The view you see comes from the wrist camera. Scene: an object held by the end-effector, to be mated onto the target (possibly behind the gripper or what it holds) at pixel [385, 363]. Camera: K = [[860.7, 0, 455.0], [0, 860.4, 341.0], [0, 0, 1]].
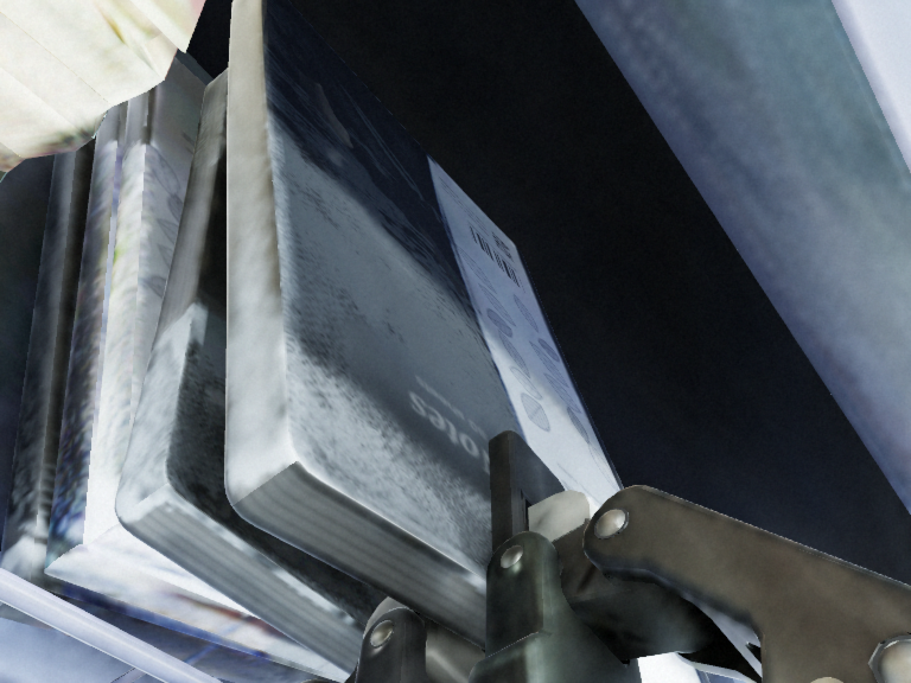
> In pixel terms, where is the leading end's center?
[426, 331]
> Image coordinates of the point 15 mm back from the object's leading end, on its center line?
[469, 300]
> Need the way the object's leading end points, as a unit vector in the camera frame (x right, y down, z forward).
[-0.78, 0.56, 0.27]
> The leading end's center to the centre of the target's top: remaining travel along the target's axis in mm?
24 mm
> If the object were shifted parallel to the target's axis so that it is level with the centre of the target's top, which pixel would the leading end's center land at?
[360, 379]
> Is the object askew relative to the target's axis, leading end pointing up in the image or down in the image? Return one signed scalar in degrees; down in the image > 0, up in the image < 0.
1
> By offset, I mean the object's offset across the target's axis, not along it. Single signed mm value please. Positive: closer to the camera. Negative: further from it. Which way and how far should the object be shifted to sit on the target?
-24
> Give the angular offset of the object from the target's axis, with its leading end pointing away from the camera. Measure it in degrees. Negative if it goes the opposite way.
0
